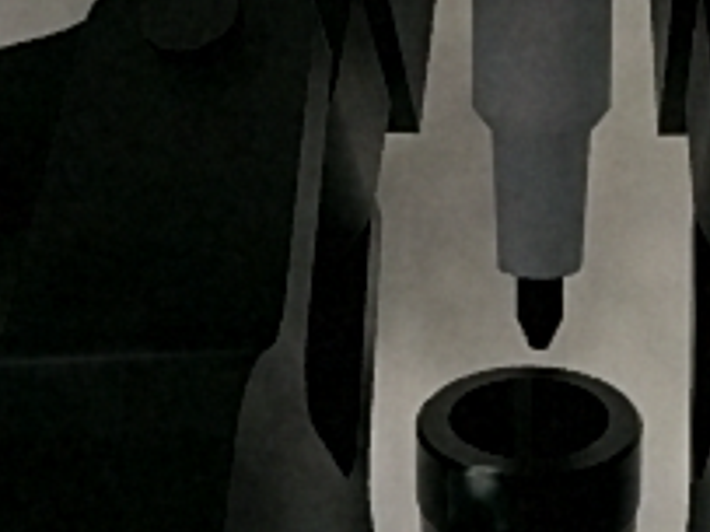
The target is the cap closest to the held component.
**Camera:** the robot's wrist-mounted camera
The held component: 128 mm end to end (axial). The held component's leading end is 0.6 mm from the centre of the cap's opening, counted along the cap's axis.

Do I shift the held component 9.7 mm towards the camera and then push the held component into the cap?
No. Swing the held component's tail end 6° towards the camera, pivoting on its leading end. Then make that move, and guide it straight in.

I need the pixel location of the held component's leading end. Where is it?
(539, 347)

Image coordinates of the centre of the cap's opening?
(529, 415)

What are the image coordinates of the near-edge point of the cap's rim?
(528, 459)

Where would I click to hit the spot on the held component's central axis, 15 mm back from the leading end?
(540, 162)

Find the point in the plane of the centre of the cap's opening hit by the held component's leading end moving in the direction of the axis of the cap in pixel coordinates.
(539, 355)

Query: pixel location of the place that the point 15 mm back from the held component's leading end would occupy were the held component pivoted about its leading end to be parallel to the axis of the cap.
(540, 167)

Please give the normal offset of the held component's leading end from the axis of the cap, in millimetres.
9.7
